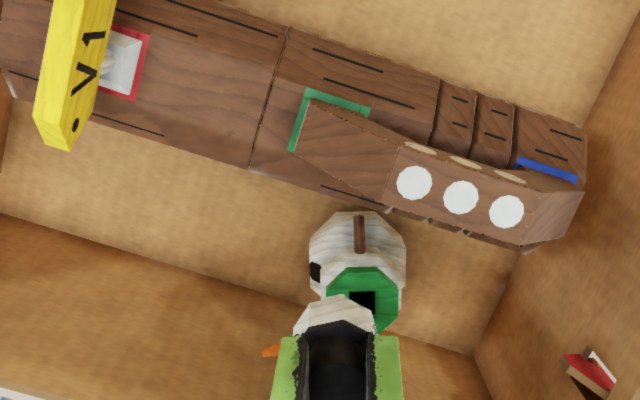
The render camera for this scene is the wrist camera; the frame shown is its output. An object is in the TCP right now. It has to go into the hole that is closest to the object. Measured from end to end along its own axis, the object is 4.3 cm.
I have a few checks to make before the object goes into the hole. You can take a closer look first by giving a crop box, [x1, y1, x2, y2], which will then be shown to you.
[260, 200, 410, 350]
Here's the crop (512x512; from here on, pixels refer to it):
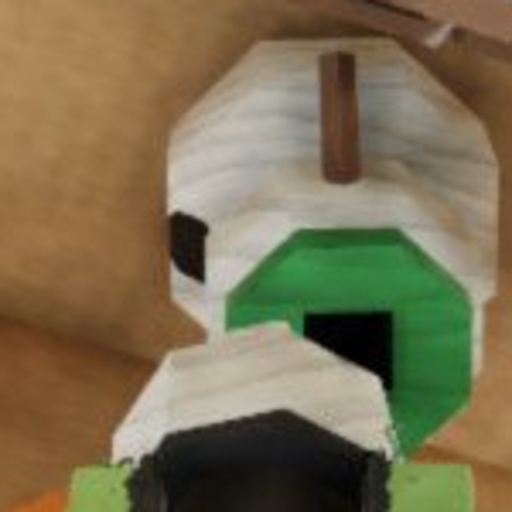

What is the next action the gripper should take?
Tilt the object's tail end 4° towards the camera, pivoting on its leading end. Roll it 13° clockwise, as seen from its tail end. Move the object 9.0 mm right and 6.4 mm away from the camera. Then slide it straight in.

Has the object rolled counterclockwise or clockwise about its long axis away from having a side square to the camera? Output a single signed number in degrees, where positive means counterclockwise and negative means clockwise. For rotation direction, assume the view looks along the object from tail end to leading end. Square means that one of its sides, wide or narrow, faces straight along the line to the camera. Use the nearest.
13

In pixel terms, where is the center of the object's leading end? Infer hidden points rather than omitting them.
[257, 349]

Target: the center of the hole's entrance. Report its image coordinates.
[349, 358]

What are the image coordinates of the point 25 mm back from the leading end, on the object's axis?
[261, 507]

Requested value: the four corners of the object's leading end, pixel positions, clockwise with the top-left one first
[215, 327], [282, 312], [299, 370], [232, 385]

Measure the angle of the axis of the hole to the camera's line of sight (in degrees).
28°

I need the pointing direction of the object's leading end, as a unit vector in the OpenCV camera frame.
[0.01, -0.38, 0.93]

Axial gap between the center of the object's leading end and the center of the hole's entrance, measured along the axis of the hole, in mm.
8.5 mm

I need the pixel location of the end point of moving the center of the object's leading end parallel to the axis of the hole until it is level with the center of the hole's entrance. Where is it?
[256, 309]

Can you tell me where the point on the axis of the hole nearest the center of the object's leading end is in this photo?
[355, 399]
